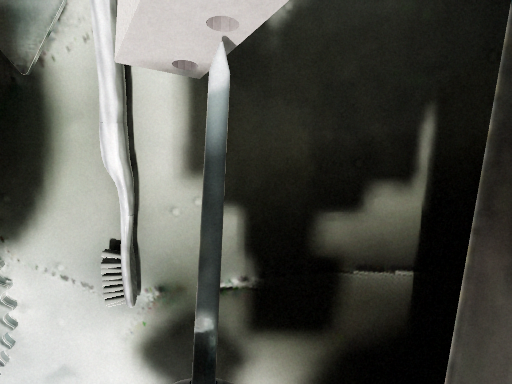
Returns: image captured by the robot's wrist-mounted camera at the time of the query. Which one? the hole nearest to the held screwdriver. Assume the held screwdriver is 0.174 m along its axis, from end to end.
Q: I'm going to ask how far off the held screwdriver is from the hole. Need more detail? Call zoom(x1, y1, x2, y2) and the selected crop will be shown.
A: zoom(130, 0, 320, 190)
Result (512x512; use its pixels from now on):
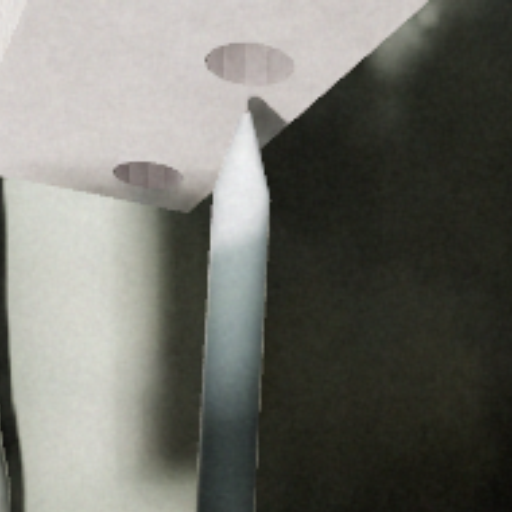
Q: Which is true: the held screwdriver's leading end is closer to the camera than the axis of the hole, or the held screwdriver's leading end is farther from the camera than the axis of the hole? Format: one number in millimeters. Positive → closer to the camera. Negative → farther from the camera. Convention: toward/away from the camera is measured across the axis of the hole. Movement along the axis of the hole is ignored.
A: -3.5
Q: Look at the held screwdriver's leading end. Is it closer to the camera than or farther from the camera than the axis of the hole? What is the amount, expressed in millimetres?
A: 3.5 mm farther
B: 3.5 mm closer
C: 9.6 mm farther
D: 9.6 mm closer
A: A
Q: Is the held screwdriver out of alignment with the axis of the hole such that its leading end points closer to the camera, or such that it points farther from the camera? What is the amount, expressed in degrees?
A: 7° farther
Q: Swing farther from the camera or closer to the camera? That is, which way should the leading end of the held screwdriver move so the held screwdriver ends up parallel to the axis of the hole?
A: closer
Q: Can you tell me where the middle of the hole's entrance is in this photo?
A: (250, 64)
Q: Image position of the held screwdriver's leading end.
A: (245, 115)
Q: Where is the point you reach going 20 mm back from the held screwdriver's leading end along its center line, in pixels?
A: (236, 321)
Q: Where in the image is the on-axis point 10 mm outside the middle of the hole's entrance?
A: (245, 174)
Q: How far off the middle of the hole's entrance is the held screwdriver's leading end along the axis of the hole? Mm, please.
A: 3.1 mm
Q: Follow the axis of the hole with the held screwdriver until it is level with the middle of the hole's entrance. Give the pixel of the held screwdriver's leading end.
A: (246, 82)
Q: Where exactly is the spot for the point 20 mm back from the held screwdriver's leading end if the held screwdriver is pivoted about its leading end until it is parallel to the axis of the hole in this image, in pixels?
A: (237, 328)
